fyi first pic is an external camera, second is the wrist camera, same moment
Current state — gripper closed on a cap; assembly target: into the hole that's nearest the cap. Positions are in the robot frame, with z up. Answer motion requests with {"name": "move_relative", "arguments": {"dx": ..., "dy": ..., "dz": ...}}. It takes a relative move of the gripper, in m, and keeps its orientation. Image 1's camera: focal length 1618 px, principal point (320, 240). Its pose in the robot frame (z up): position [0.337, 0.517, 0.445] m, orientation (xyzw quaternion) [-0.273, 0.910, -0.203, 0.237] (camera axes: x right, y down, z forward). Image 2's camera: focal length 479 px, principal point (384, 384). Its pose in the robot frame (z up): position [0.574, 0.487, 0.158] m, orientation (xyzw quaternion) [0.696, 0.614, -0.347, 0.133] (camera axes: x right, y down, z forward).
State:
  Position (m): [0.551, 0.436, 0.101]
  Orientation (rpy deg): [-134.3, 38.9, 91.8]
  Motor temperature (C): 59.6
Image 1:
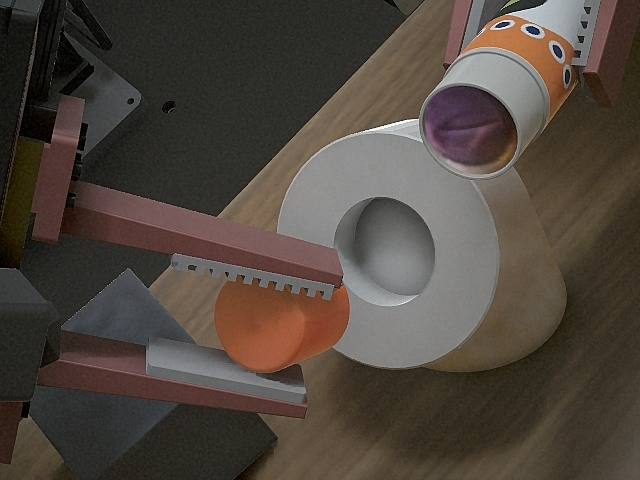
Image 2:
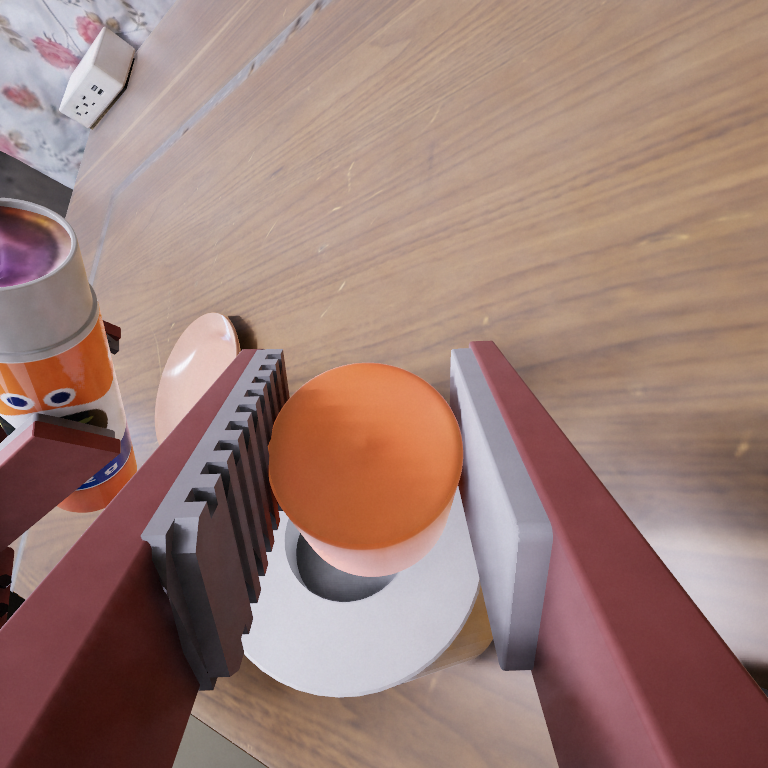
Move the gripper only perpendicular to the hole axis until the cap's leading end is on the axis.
{"name": "move_relative", "arguments": {"dx": -0.003, "dy": -0.007, "dz": 0.005}}
